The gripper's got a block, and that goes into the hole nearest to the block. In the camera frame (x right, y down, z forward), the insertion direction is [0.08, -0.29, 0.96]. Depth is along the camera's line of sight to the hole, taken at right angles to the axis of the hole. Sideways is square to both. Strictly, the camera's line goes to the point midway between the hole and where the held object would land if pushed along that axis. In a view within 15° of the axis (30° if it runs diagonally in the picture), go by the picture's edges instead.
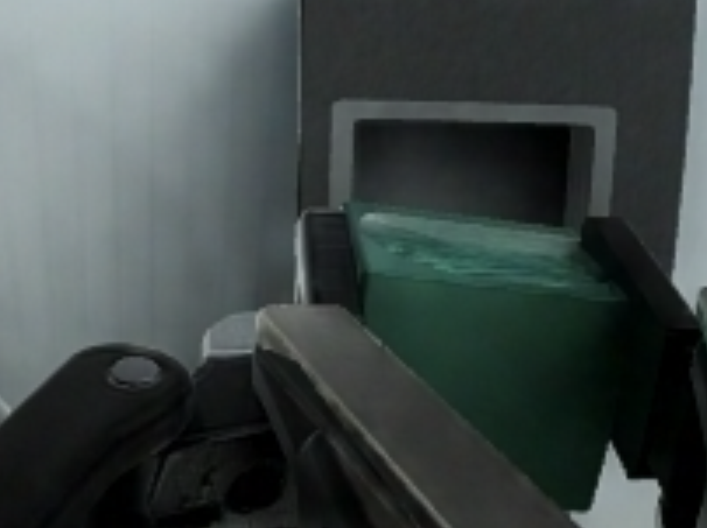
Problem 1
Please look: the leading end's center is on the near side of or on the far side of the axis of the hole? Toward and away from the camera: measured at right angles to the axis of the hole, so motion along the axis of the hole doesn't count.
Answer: far side
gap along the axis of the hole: 24.0 mm
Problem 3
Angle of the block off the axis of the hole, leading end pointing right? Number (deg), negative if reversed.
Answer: -2
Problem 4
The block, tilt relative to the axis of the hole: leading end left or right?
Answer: left
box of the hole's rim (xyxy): [347, 118, 596, 323]
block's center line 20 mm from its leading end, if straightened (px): [460, 356]
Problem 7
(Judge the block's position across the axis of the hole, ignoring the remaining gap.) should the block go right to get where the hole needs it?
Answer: yes
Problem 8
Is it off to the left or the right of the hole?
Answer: left
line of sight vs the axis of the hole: 18 deg
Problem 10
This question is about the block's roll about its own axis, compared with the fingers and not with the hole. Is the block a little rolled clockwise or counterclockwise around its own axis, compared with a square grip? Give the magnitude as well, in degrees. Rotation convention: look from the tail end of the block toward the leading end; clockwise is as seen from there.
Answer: 6 deg clockwise
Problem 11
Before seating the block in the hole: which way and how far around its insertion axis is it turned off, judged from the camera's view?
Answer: clockwise 7°
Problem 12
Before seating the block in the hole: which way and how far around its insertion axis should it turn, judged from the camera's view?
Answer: counterclockwise 7°
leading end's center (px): [443, 308]
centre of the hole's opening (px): [471, 224]
